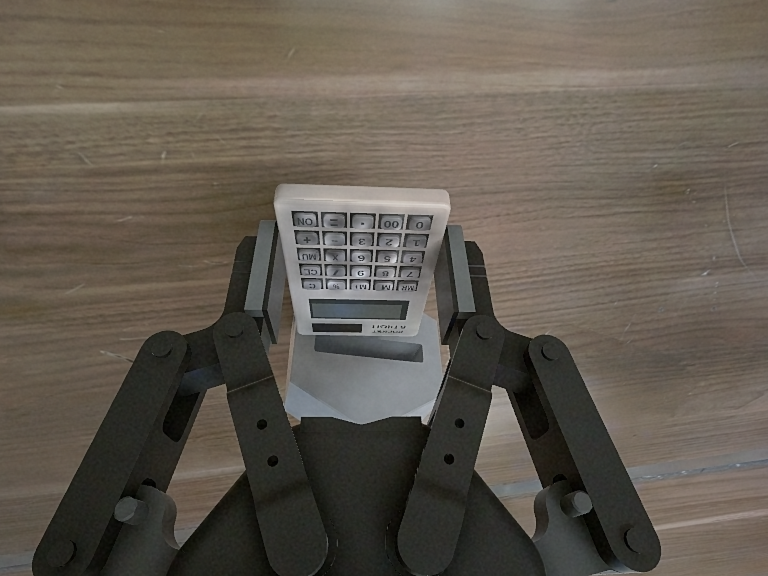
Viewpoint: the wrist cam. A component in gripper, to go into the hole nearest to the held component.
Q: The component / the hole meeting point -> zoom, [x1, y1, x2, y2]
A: [180, 130, 510, 460]
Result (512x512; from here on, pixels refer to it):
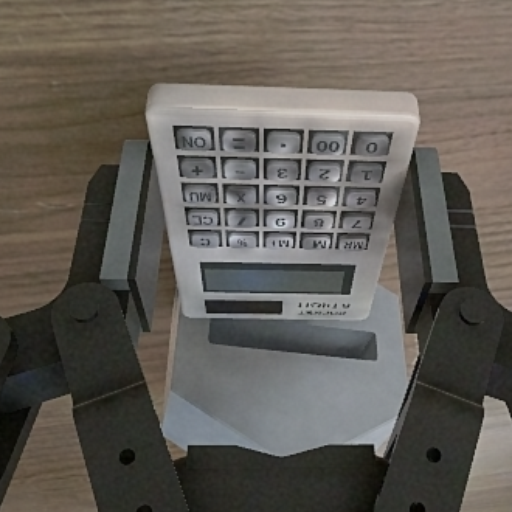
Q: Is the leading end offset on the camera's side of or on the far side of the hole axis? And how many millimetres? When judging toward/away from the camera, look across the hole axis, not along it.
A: camera's side, 10 mm
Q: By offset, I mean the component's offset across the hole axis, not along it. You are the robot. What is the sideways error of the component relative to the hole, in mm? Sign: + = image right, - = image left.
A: -9 mm
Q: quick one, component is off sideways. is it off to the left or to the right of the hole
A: to the left
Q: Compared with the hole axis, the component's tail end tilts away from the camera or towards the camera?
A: towards
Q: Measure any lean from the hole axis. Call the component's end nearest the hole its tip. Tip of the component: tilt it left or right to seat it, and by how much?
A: Left by 9°
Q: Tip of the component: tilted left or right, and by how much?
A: Right by 9°
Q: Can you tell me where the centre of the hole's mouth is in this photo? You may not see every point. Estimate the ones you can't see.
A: (295, 337)
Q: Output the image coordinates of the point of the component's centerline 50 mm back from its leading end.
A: (280, 209)
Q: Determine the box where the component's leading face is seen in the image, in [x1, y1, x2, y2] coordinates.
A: [183, 295, 366, 321]
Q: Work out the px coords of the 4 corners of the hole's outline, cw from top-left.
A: (210, 313), (375, 332), (378, 361), (207, 343)
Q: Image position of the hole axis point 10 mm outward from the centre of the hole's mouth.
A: (302, 323)
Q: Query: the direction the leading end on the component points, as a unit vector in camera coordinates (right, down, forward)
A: [-0.07, 0.56, 0.83]
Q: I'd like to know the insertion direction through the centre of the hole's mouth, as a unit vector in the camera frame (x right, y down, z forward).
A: [-0.25, 0.58, 0.77]
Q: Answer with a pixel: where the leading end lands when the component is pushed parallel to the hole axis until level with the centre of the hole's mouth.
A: (259, 350)
